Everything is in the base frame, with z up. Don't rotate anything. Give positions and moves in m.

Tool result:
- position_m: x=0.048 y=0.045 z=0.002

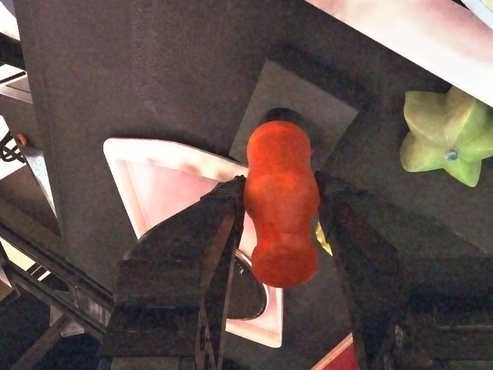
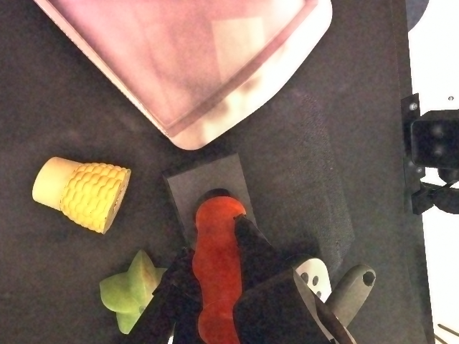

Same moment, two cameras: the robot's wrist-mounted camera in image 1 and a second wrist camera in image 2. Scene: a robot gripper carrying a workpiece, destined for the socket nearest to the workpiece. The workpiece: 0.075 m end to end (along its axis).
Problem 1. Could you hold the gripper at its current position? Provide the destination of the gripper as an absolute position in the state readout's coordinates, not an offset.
x=0.048 y=0.045 z=0.002
